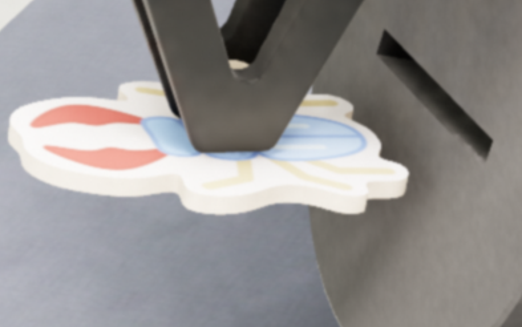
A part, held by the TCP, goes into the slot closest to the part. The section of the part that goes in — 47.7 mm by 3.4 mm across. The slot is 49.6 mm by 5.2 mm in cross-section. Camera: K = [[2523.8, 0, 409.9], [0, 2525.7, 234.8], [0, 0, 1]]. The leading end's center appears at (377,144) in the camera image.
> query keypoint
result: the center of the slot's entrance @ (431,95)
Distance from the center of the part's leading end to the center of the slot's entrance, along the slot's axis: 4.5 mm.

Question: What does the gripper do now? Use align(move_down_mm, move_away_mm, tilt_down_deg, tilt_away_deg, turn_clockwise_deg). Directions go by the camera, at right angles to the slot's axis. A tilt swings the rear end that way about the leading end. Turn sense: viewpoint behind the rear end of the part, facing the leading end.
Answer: align(-10.1, -9.5, -8, -3, -1)
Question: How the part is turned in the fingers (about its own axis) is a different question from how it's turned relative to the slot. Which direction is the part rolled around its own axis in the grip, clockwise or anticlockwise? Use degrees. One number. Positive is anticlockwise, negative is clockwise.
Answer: 0
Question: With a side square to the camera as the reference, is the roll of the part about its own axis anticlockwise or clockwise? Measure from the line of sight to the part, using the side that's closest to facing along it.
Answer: clockwise
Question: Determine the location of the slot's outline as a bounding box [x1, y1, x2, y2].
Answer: [376, 28, 493, 168]
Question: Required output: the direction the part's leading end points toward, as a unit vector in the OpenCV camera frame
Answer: [0.91, -0.02, 0.41]
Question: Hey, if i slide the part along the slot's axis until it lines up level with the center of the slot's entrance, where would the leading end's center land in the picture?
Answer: (399,147)
